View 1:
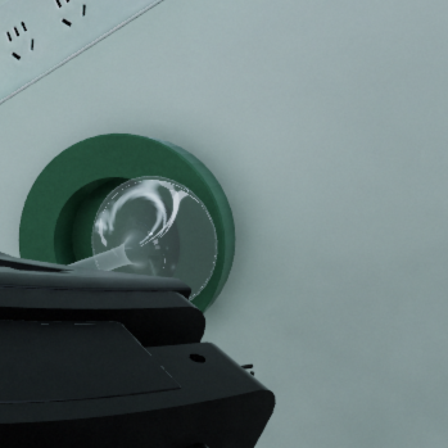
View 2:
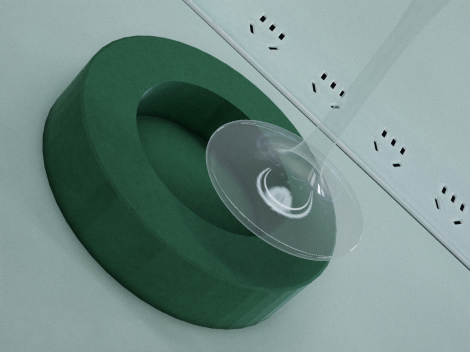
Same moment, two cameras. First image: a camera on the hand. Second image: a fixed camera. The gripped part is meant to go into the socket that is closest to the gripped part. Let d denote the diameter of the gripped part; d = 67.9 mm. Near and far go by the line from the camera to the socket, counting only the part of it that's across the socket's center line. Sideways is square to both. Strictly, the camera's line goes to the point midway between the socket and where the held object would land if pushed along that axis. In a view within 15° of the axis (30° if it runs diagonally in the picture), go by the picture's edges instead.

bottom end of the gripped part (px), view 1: [153, 243]
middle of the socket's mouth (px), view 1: [113, 244]
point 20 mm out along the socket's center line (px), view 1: [98, 249]
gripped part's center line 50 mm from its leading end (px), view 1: [99, 264]
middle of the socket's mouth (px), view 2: [216, 156]
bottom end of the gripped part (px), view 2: [284, 190]
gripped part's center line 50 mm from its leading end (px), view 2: [357, 97]
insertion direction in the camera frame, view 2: [-0.59, 0.57, 0.56]
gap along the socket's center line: 15.7 mm
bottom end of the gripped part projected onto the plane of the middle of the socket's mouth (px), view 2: [258, 214]
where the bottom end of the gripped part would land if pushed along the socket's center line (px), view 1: [163, 240]
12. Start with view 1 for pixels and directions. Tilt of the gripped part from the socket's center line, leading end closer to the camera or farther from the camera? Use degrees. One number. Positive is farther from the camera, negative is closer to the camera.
-8
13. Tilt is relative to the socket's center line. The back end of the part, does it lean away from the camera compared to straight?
Yes
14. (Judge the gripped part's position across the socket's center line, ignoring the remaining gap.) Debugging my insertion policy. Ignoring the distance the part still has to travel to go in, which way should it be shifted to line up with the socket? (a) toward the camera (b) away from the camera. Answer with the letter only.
b
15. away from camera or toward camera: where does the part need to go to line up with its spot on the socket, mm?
away from camera, 27.3 mm
